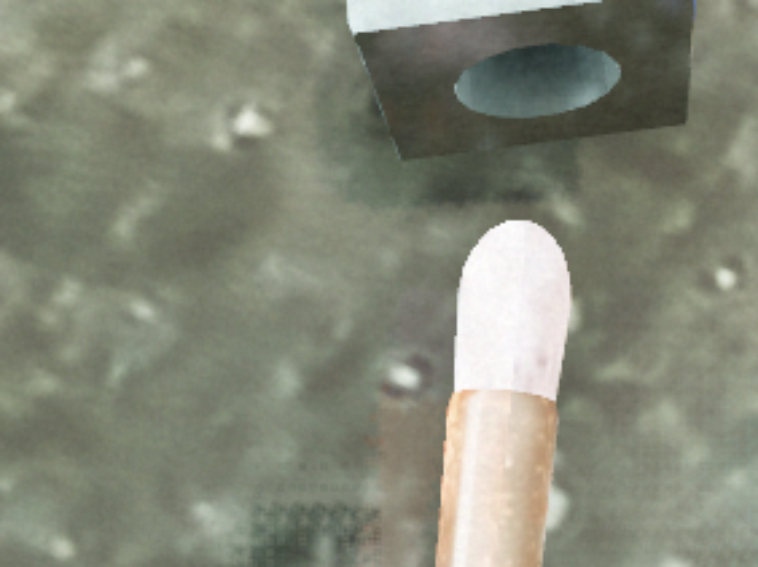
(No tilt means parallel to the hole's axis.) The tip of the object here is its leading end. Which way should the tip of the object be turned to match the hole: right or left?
Left
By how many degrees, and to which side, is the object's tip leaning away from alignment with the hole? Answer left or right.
12 degrees, right
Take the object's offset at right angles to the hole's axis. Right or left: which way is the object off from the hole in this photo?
It's off to the left.
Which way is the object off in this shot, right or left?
It's off to the left.
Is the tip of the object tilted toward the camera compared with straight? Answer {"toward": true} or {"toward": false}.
{"toward": true}
